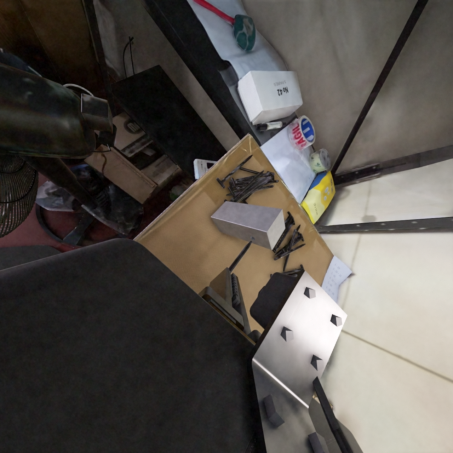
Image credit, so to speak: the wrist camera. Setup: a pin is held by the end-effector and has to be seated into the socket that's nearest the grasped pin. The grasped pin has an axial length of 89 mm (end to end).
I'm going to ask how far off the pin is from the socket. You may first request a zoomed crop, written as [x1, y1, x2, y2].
[200, 200, 300, 300]
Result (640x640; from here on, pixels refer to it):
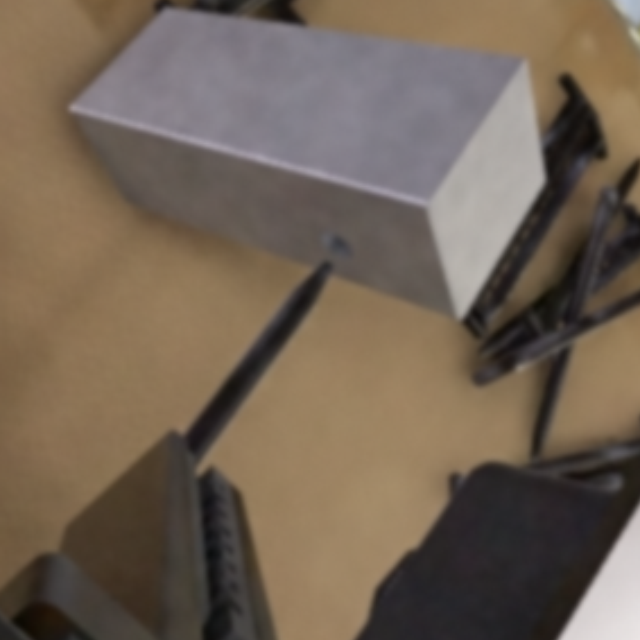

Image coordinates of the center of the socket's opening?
(336, 245)

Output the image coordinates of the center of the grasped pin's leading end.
(330, 262)

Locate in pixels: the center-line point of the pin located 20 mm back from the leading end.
(269, 344)

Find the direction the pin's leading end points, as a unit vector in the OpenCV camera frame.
[0.61, -0.67, 0.43]

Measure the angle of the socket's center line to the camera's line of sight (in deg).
63

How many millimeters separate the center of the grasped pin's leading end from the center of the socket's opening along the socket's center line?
6 mm

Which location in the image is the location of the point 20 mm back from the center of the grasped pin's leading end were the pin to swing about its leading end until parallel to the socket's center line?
(270, 347)

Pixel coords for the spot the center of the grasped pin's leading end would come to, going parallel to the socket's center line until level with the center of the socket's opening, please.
(346, 239)

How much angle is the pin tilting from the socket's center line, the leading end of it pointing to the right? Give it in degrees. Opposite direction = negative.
1

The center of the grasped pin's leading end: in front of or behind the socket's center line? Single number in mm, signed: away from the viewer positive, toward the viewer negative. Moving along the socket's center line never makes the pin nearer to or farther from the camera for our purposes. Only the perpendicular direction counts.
-4

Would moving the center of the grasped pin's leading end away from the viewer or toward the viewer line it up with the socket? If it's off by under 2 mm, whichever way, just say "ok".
away

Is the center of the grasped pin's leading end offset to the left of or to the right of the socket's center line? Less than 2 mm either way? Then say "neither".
neither
